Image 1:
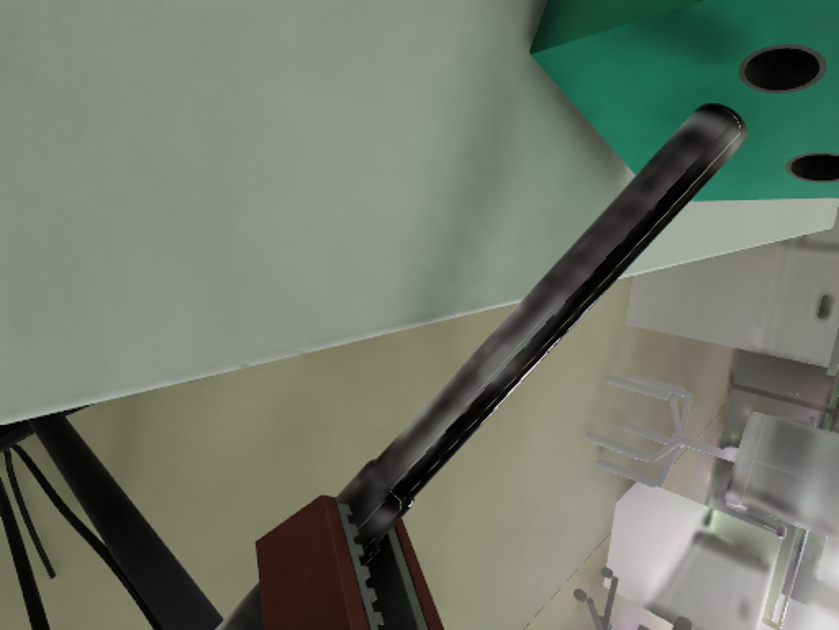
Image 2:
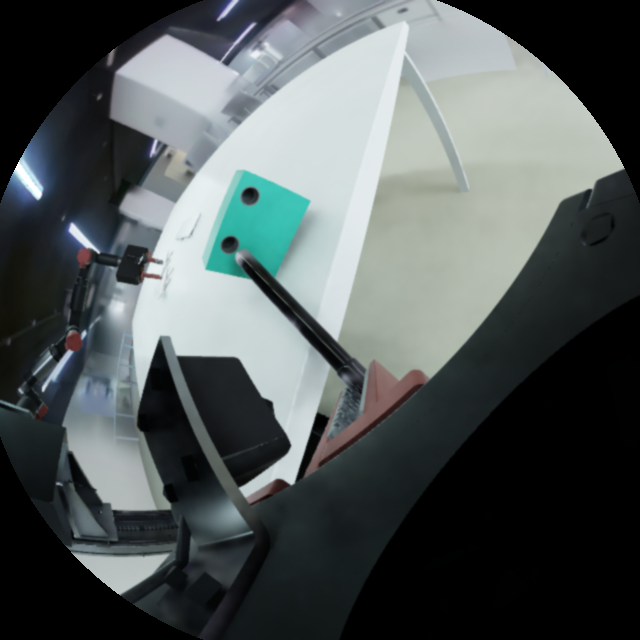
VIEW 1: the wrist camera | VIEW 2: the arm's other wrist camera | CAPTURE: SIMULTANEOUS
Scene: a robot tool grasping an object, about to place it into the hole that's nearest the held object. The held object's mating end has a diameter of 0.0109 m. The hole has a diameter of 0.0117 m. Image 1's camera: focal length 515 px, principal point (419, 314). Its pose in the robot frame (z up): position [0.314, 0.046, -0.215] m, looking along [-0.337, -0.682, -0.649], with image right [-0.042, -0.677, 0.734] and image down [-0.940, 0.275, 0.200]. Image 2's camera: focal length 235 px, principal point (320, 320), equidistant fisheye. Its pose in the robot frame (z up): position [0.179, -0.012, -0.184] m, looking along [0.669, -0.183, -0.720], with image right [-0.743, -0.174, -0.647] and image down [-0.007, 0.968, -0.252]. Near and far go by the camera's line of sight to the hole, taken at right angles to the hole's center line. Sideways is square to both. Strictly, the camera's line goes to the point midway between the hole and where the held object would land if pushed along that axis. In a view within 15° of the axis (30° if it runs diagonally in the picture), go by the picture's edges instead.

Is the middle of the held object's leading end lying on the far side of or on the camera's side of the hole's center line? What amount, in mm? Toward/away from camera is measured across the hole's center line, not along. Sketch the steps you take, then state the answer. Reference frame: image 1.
Image 1: leading end at (725, 119), hole at (780, 70)
Image 2: leading end at (240, 254), hole at (229, 244)
Let g be the gap along the axis, d the offset away from image 1's camera, and s the offset to the right in image 1
s ≈ -6.4 mm
In image 1 it looks 8.7 mm out along the axis: 0.8 g + 0.6 d + 0.02 s = 8.7
In image 2 it looks 2.1 mm across the axis (right is positive): 0.98 d - 0.21 s = 2.1
Solving: g = 10.5 mm, d = 0.8 mm
Answer: Far side, 0.8 mm

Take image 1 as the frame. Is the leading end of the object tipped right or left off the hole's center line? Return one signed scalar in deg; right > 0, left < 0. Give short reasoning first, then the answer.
Leading end at (725, 119)
50 mm back along its center line: (545, 314)
If it were straight, that would be at (646, 366)
The difference has a component of 112.3 px left
At about 5.51 px/mm, that's 112.3 / 5.51 = 20.4 mm
Its back end leans asin(20.4 / 50) = 24° that way, so its leading end points right
Answer: 24

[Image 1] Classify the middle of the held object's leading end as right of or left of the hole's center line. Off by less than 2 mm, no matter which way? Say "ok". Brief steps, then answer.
Leading end at (725, 119), hole at (780, 70)
Gap along the axis ≈ 10.6 mm
Pushed straight in, it lands at (740, 70)
Its miss has a component of 39.1 px left
Scale that way ≈ 6.06 px/mm
Offset = 39.1 / 6.06 = 6.5 mm
Answer: Left
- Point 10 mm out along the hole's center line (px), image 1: (765, 118)
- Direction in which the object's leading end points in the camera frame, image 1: [0.66, -0.74, -0.09]
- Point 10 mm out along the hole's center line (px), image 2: (233, 249)
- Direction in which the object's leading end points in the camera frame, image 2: [-0.67, -0.68, 0.29]
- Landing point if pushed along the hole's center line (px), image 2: (236, 249)

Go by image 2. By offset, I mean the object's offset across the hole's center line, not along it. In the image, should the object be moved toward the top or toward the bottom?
Top
